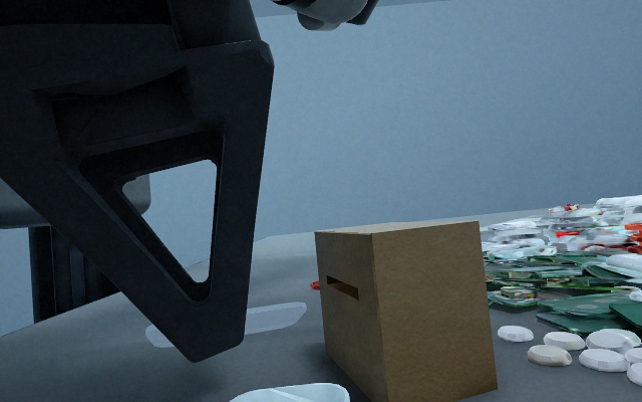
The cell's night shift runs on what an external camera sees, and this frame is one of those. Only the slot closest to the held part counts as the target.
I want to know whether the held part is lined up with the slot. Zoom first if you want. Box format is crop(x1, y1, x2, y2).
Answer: crop(40, 42, 400, 402)
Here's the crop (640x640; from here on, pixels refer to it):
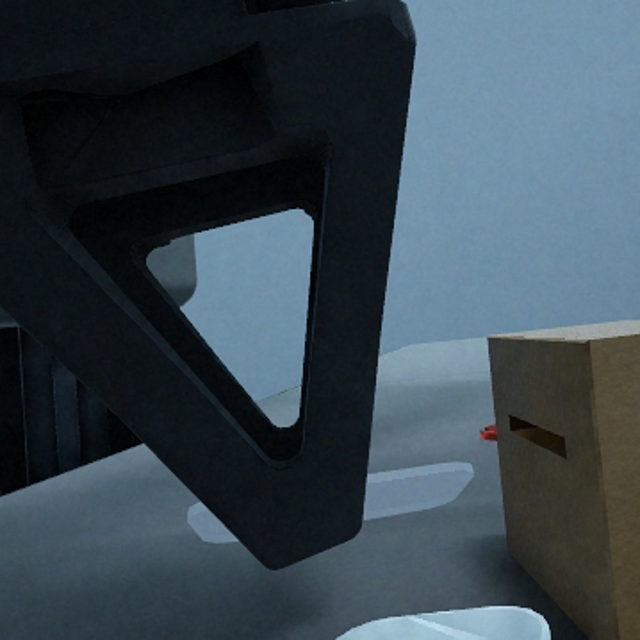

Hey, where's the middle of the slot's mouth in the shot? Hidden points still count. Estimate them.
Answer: (534, 434)

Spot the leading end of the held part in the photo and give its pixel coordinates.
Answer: (463, 483)

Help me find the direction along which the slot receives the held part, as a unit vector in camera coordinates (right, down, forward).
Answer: [0.95, -0.08, 0.30]

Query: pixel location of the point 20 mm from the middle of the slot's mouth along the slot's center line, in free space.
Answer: (439, 449)

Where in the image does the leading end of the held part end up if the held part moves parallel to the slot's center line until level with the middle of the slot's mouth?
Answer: (545, 469)

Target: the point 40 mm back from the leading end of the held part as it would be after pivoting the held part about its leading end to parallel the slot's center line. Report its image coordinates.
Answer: (240, 523)

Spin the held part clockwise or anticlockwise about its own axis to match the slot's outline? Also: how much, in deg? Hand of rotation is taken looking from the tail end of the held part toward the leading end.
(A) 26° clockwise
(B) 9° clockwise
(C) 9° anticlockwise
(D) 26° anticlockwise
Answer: A

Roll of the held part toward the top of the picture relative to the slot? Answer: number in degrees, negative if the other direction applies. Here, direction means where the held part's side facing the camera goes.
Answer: 26

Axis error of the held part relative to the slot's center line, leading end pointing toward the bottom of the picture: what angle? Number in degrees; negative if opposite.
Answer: 1

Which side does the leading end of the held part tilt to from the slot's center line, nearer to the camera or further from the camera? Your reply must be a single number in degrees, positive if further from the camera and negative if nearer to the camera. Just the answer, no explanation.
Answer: 1

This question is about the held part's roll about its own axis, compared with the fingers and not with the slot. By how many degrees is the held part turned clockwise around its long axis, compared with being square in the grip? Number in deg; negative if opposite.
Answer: -27

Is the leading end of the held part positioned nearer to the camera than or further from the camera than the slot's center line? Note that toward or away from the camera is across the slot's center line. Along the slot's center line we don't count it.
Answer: Nearer

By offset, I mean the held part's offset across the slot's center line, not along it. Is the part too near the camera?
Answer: Yes
